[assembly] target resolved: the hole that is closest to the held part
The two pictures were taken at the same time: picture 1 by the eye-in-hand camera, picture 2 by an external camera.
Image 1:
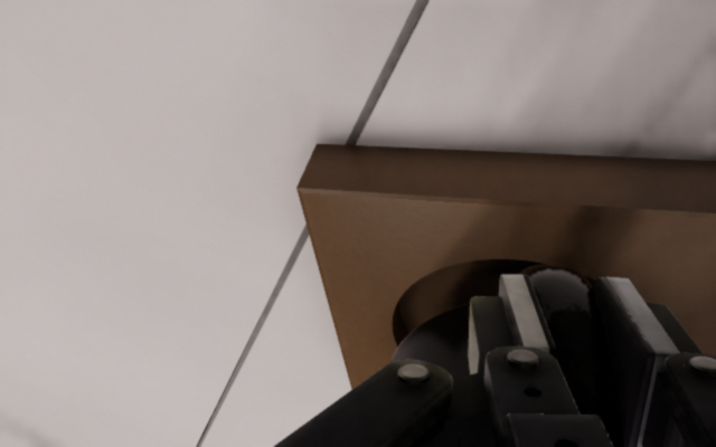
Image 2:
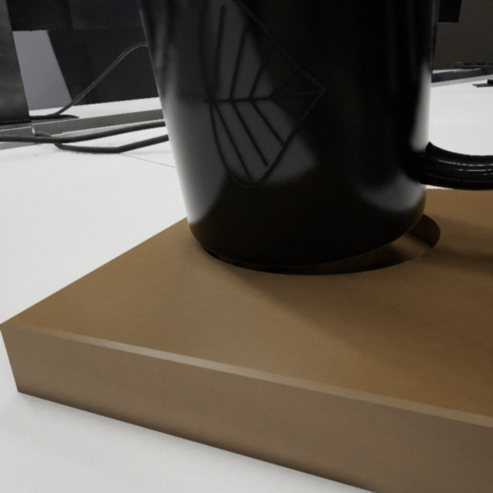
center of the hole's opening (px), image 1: (518, 347)
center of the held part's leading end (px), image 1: (516, 375)
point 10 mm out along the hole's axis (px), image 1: (514, 373)
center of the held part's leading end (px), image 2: (303, 205)
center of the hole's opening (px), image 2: (315, 227)
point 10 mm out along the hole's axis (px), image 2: (314, 200)
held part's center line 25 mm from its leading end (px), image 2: (296, 137)
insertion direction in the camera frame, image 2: [0.07, 0.93, 0.35]
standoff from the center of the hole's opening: 8.0 mm
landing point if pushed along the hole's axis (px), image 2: (303, 227)
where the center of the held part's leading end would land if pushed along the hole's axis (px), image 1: (518, 355)
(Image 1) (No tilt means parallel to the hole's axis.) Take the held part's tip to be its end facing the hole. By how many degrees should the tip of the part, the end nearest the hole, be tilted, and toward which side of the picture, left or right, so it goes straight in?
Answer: 10° to the right
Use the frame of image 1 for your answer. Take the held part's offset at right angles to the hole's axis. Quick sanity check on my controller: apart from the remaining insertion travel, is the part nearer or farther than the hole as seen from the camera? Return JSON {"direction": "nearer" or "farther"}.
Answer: {"direction": "farther"}
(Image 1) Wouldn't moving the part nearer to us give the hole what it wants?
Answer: Yes
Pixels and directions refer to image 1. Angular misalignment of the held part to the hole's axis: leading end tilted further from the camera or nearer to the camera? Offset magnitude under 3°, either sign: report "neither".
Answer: neither
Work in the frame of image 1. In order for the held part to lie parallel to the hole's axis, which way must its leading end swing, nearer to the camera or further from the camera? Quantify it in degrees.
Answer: 1° nearer
